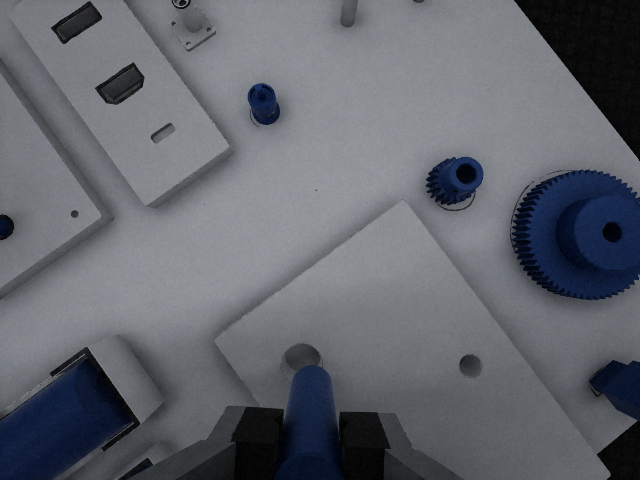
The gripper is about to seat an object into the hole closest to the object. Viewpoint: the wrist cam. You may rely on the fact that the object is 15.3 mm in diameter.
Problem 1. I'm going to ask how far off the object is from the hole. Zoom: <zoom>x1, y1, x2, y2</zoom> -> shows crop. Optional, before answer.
<zoom>190, 260, 410, 480</zoom>
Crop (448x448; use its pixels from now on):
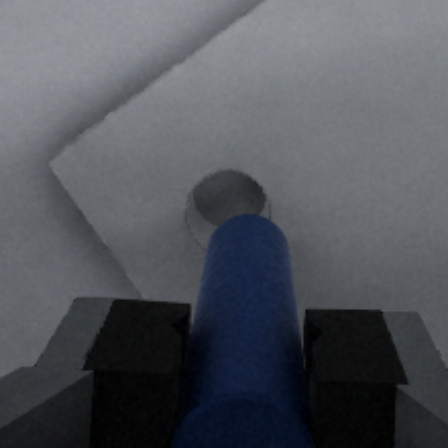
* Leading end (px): (247, 255)
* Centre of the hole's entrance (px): (227, 213)
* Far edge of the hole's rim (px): (225, 256)
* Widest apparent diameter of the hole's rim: 86 px
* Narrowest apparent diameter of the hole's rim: 83 px
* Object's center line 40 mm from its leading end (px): (243, 409)
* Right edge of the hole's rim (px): (269, 215)
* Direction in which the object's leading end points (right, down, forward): [-0.01, 0.05, 1.00]
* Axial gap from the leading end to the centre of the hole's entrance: 16.3 mm
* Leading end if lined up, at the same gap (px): (224, 246)
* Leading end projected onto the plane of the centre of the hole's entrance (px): (248, 221)
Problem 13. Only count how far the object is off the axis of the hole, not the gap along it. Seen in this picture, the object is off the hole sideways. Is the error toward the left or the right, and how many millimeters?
Toward the right, 4.4 mm
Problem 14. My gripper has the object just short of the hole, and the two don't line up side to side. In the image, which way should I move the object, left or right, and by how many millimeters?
Left, 4.4 mm
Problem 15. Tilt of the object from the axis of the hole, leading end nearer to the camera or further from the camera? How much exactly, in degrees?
0°
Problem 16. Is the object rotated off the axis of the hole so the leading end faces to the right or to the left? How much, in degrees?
0°
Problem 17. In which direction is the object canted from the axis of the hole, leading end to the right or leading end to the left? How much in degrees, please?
0°
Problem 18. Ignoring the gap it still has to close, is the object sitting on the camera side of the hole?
No
